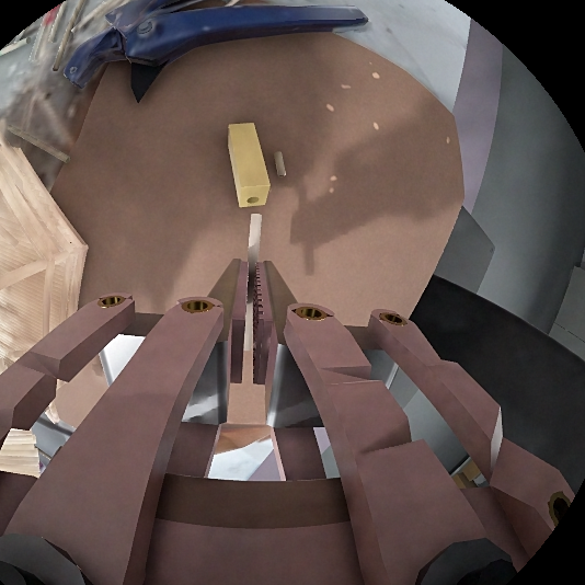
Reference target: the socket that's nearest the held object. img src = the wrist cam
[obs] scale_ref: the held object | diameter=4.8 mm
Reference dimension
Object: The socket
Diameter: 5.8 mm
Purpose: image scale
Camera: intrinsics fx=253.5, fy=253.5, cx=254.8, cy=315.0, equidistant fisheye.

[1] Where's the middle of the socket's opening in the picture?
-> x=252, y=200
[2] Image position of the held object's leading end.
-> x=256, y=214
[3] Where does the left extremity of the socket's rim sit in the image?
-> x=246, y=201
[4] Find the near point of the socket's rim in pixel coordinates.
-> x=252, y=197
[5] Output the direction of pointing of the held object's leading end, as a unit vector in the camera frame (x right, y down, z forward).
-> [0.08, -0.99, -0.14]
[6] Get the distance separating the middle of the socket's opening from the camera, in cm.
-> 12.2 cm
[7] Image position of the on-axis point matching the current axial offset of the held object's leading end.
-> x=256, y=214
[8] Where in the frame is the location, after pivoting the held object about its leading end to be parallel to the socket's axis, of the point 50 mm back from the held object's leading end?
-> x=277, y=324
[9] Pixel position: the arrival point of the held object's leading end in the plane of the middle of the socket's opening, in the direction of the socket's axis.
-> x=253, y=200
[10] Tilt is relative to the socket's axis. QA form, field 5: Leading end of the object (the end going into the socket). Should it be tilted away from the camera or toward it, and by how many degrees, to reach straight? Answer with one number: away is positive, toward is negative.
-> 11°
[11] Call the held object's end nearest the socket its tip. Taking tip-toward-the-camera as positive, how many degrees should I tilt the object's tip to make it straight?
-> -11 degrees
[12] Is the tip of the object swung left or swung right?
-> It's swung right.
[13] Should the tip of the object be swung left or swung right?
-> It should be swung left.
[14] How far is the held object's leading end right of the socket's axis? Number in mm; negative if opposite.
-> 0.2
